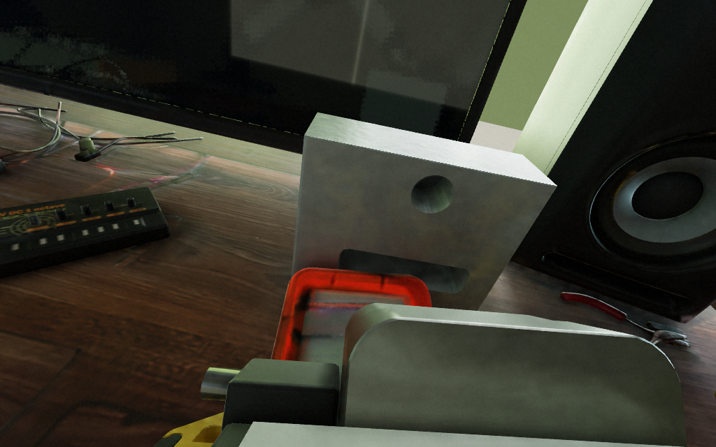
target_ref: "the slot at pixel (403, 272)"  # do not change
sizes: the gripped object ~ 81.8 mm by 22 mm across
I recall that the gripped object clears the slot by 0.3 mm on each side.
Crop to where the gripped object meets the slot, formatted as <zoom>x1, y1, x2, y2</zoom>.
<zoom>180, 27, 600, 447</zoom>
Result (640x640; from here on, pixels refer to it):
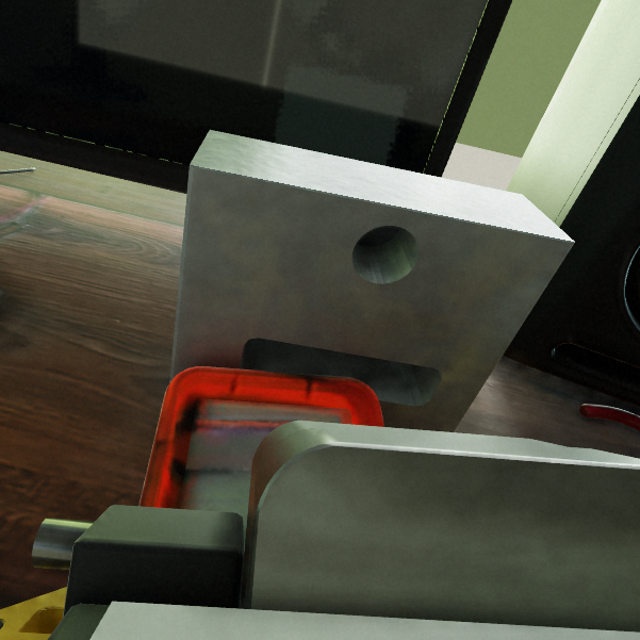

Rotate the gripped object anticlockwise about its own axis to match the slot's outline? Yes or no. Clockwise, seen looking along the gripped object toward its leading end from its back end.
No

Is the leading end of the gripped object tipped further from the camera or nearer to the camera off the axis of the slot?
Nearer

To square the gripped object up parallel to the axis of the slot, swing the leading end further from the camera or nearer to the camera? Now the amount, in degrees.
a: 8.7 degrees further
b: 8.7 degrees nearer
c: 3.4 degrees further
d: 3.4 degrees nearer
a
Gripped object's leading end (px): [273, 383]
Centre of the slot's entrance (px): [340, 373]
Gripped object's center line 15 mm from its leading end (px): [272, 415]
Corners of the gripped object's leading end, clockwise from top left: [188, 362], [360, 374], [350, 402], [190, 391]
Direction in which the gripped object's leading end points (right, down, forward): [0.02, -0.68, 0.73]
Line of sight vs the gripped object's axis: 53.4 degrees
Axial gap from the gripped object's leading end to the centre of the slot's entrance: 5.0 mm
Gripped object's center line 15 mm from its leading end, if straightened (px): [272, 411]
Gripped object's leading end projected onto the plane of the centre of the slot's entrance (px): [273, 374]
